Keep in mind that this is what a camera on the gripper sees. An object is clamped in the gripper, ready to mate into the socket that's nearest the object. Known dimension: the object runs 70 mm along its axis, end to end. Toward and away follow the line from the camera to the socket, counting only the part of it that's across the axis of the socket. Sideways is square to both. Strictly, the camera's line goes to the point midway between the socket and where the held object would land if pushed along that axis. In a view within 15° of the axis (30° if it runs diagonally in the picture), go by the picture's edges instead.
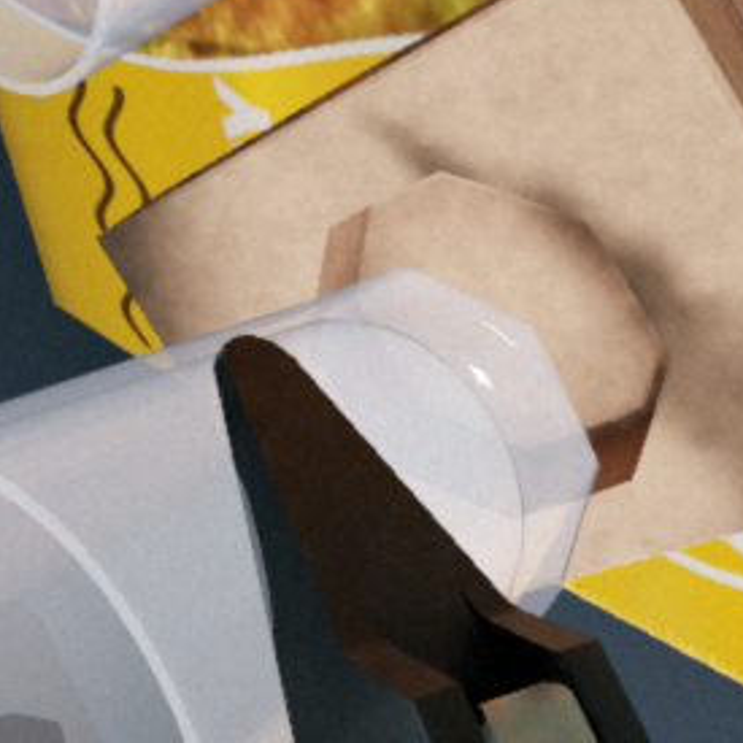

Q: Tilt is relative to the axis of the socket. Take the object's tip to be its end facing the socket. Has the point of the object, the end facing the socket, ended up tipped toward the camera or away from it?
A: Away from it
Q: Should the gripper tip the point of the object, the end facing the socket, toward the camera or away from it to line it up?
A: Toward the camera
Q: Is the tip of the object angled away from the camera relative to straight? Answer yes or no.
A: yes
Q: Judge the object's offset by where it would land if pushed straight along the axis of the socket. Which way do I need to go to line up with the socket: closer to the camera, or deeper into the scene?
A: Closer to the camera.
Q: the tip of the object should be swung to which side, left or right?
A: left
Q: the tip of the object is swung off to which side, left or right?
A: right
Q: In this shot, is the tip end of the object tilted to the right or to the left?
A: It's tilted to the right.
